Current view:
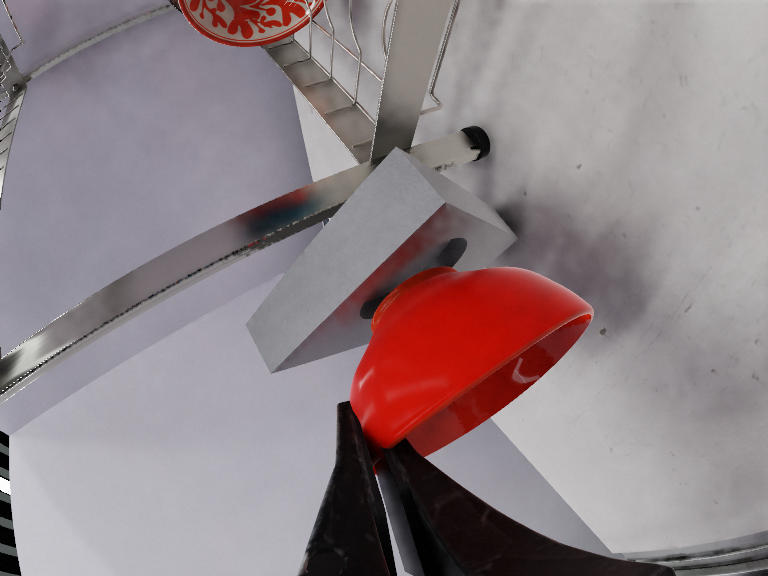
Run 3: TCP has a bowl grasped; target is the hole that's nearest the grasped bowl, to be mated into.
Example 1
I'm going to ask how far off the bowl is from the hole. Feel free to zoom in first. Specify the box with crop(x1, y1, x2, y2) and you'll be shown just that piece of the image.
crop(290, 180, 600, 490)
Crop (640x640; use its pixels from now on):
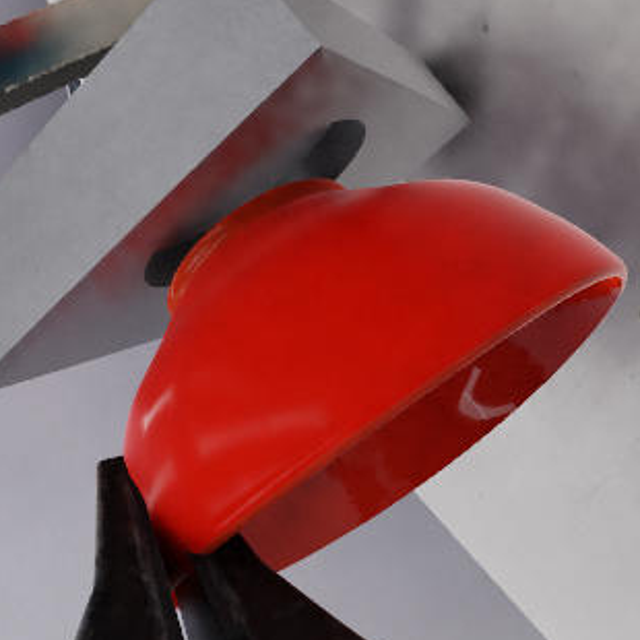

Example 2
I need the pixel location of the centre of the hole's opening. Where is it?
(258, 208)

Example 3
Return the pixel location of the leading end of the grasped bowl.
(261, 256)

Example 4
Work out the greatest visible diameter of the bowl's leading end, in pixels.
216 px

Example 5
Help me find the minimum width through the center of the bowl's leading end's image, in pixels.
99 px

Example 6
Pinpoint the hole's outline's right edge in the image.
(365, 131)

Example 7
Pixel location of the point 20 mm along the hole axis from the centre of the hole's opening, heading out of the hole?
(309, 278)

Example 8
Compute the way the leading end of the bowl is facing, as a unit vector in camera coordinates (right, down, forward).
[-0.48, -0.70, 0.53]

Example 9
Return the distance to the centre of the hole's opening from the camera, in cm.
16.8 cm

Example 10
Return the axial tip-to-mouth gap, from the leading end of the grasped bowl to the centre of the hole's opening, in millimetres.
9 mm

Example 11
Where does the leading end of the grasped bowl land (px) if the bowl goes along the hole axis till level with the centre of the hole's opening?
(238, 224)

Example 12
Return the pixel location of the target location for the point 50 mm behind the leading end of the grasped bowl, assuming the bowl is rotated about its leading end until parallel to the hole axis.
(387, 436)

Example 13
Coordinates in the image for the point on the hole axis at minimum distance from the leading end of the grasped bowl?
(282, 240)

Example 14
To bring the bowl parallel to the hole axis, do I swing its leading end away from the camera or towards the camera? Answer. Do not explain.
Towards

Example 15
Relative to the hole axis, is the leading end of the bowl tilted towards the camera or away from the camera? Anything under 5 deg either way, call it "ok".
Away
